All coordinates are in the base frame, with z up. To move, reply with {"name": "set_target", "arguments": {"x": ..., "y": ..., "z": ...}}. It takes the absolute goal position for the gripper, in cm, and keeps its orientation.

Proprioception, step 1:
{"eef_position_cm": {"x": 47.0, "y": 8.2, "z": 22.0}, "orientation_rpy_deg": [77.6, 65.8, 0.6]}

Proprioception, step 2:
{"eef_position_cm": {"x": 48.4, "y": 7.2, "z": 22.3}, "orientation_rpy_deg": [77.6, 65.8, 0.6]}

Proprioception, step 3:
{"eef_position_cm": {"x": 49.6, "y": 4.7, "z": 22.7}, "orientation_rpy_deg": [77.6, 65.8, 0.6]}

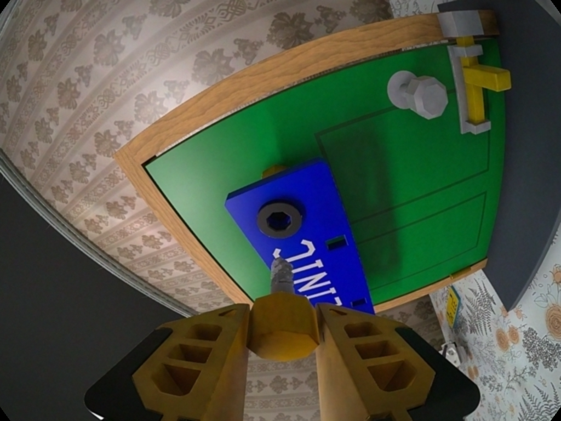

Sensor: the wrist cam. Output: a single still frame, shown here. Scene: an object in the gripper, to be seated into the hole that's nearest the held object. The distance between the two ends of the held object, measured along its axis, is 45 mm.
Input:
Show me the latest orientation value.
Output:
[77.6, 65.8, 0.6]
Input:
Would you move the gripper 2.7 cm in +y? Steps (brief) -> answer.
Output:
Now at {"x": 49.6, "y": 4.7, "z": 22.7}
Move by {"x": 0.0, "y": 2.7, "z": 0.0}
x: 49.6 + 0.0 = 49.6
y: 4.7 + 2.7 = 7.4
z: 22.7 + 0.0 = 22.7
Answer: {"name": "set_target", "arguments": {"x": 49.6, "y": 7.4, "z": 22.7}}
